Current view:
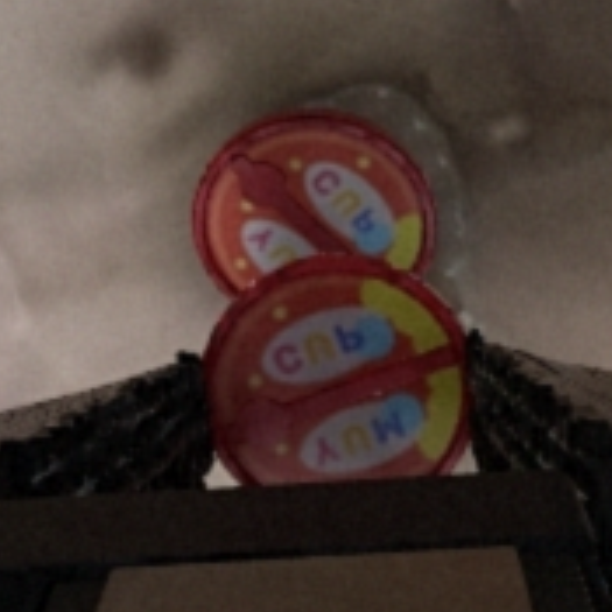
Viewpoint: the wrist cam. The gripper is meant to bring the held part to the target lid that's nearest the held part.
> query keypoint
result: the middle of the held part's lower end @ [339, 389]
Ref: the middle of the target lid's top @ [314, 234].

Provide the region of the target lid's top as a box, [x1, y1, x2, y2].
[190, 116, 437, 334]
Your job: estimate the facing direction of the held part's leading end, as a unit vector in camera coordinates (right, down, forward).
[0.00, -0.22, 0.98]
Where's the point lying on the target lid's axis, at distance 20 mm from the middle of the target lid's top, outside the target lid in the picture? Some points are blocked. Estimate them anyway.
[309, 286]
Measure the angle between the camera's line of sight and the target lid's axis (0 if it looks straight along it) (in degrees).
29°
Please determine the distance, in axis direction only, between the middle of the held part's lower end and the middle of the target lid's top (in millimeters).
31.6 mm
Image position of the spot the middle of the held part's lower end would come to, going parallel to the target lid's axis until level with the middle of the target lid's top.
[342, 295]
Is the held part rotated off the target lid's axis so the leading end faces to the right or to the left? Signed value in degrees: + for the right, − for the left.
2
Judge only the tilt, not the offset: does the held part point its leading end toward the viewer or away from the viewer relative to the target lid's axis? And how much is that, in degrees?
Away, 21°
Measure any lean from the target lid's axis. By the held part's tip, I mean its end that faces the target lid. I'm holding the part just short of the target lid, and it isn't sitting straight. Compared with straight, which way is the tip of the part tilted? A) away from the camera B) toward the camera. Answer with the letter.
A
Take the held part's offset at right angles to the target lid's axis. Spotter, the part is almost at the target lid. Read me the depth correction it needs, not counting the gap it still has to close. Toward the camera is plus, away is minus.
+14.4 mm
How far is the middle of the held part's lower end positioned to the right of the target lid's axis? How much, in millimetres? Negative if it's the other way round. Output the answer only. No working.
6.6
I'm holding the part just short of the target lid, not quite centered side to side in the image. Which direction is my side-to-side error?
Rightward.
